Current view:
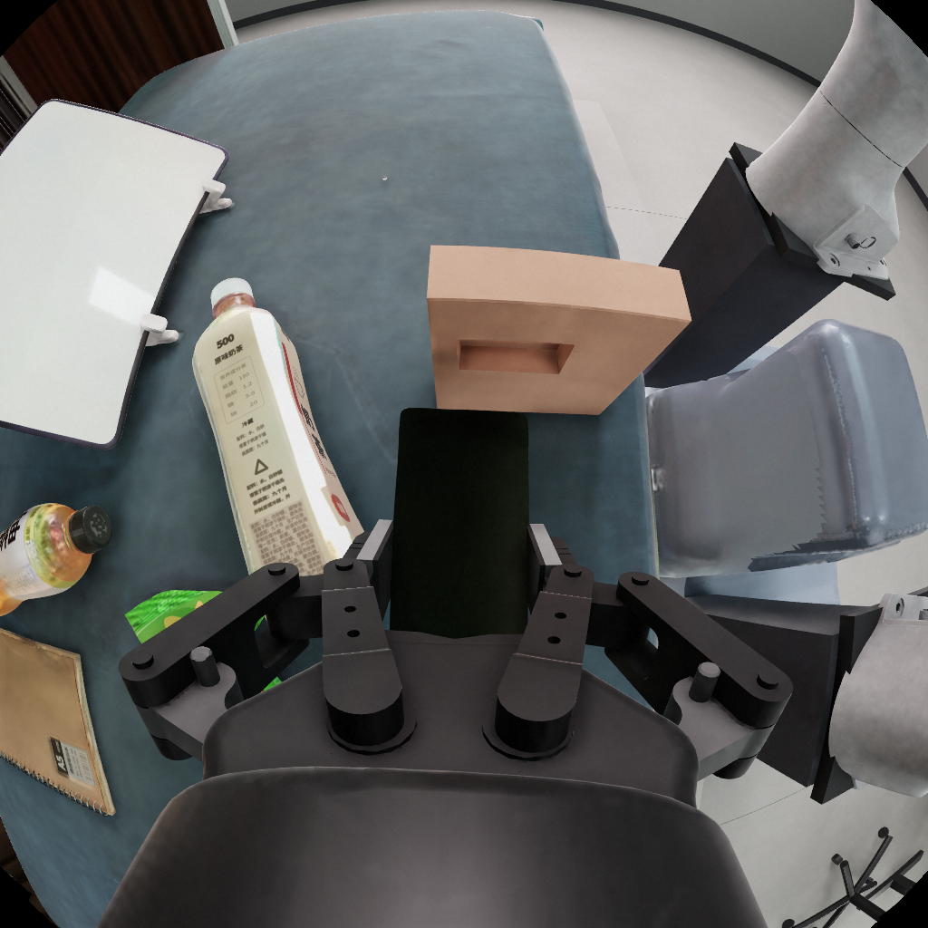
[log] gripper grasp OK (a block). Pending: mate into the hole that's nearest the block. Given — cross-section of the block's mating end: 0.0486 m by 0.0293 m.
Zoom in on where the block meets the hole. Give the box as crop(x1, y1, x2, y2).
crop(240, 270, 670, 700)
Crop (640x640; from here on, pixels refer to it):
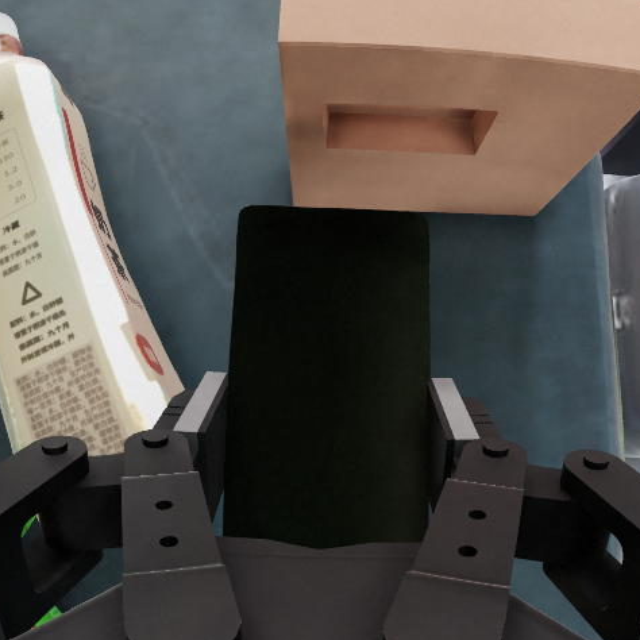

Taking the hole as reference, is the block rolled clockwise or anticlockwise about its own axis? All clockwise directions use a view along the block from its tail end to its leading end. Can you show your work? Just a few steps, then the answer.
Across its leading end, its midline runs from [245, 221] to [415, 230]
Matched to the hole, that would run from [245, 223] to [416, 229]
So it's rolled about 3° clockwise
=> Clockwise

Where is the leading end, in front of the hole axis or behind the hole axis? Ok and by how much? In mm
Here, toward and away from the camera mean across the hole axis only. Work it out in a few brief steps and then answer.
Leading end at [331, 225], hole at [405, 130]
Gap along the axis ≈ 32.8 mm
Pushed straight in, it lands at [333, 118]
Its miss has a component of 11.9 px toward the viewer
Scale that way ≈ 1.53 px/mm
Offset = 11.9 / 1.53 = 7.8 mm
=> In front, 7.8 mm

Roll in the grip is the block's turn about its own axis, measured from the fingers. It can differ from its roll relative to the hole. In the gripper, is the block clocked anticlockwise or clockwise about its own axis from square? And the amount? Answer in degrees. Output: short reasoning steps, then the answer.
Across its leading end, its midline runs from [245, 221] to [415, 230]
Square in the fingers, that would run from [246, 224] to [416, 228]
So it's rolled about 5° clockwise
=> Clockwise, 5 degrees

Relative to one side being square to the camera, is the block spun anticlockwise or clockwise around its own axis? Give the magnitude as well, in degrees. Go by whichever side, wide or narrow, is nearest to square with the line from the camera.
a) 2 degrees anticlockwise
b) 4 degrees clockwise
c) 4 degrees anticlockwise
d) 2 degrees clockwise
b

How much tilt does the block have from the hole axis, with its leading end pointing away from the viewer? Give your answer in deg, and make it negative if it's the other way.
2

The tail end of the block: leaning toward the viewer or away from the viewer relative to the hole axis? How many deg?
Toward, 2 degrees
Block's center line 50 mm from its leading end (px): [325, 411]
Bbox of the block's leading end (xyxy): [243, 202, 424, 245]
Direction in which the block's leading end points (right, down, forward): [0.03, -0.97, 0.25]
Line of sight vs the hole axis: 64 degrees
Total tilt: 3 degrees
